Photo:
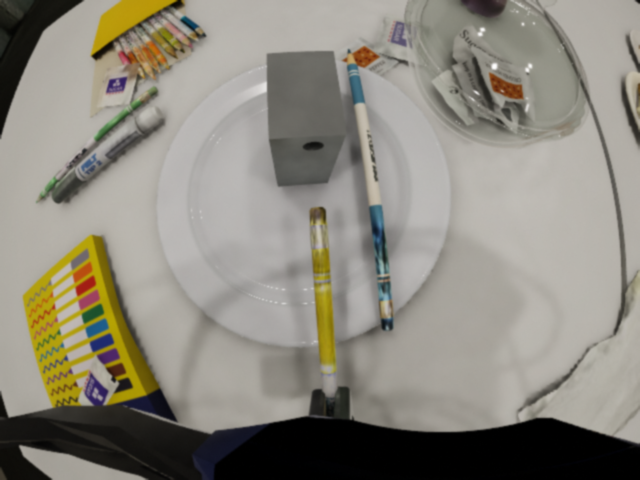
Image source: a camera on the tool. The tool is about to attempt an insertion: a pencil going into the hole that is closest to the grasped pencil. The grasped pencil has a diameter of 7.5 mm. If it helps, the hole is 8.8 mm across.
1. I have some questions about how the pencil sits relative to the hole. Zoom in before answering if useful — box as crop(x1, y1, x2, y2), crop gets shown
crop(190, 40, 410, 260)
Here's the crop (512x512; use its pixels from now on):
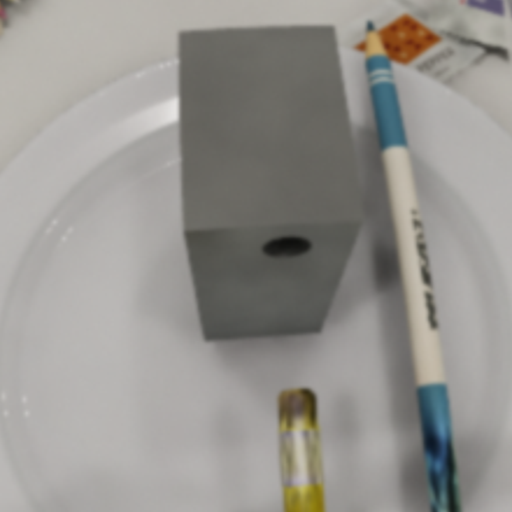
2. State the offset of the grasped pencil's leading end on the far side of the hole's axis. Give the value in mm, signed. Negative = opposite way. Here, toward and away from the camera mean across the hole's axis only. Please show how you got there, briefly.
Leading end at x=296, y=390, hole at x=286, y=247
Gap along the axis ≈ 25.4 mm
Pushed straight in, it lands at x=283, y=259
Its miss has a component of 11.6 px further from the camera
Scale that way ≈ 2.15 px/mm
Offset = 11.6 / 2.15 = 5.4 mm
=> 5.4
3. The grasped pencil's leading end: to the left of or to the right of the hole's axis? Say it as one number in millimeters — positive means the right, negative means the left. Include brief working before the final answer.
Leading end at x=296, y=390, hole at x=286, y=247
Gap along the axis ≈ 25.4 mm
Pushed straight in, it lands at x=283, y=259
Its miss has a component of 4.4 px to the left
Scale that way ≈ 5.46 px/mm
Offset = 4.4 / 5.46 = 0.8 mm
=> -0.8
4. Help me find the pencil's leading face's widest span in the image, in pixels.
39
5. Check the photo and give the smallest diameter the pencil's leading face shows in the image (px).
4
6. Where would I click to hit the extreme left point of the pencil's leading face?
x=277, y=391
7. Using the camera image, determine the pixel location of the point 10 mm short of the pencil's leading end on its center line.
x=300, y=446
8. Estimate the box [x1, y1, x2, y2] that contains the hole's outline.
[262, 236, 311, 257]
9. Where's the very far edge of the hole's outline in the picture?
x=287, y=257
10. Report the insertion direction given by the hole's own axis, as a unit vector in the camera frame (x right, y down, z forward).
[-0.10, -0.99, 0.10]
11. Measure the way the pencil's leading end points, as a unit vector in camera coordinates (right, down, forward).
[-0.07, -1.00, -0.02]
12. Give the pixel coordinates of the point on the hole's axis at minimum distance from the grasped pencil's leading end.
x=300, y=383
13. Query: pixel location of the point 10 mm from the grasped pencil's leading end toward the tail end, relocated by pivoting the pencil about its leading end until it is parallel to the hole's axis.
x=301, y=445
